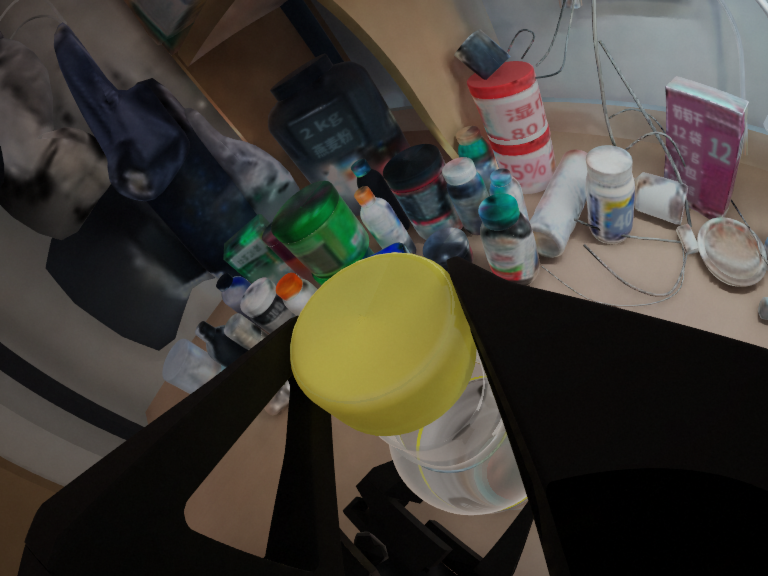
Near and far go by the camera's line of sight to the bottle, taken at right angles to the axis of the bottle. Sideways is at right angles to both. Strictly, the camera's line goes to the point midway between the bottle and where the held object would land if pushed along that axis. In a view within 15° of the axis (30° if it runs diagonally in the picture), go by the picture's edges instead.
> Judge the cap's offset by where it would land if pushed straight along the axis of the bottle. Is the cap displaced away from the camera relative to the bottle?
Yes
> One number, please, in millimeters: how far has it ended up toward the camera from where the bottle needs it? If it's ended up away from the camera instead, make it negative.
-4.1 mm
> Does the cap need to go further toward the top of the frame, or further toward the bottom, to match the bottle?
Further toward the bottom
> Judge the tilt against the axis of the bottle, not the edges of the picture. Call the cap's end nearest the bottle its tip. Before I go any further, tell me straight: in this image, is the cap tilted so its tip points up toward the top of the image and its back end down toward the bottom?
No
